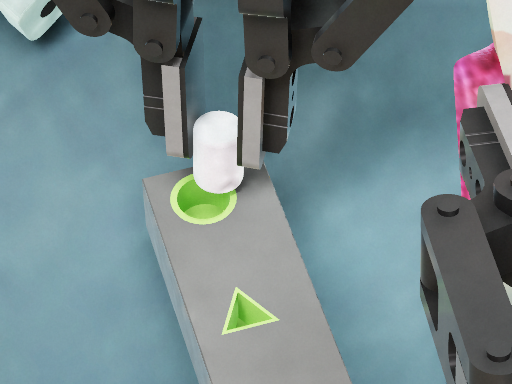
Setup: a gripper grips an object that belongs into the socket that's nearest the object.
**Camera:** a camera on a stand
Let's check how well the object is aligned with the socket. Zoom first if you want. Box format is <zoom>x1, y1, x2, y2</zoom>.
<zoom>120, 90, 290, 260</zoom>
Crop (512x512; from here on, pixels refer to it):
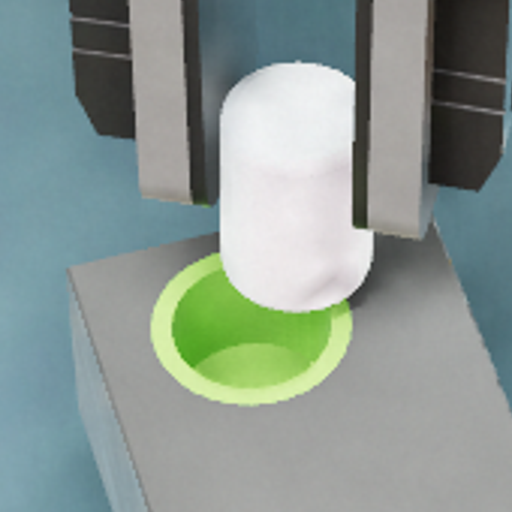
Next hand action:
Tilt the object's tail end 4° towards the camera, pivoting on its leading end. Shift the object 5 mm left and 6 mm towards the camera. Then guide it straight in.
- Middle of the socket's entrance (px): (251, 325)
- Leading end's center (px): (296, 262)
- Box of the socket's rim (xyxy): [171, 263, 331, 388]
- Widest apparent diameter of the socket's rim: 160 px
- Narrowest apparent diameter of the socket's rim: 124 px
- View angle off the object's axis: 43°
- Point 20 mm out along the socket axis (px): (244, 194)
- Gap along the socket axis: 2 mm
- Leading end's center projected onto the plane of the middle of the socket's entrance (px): (296, 275)
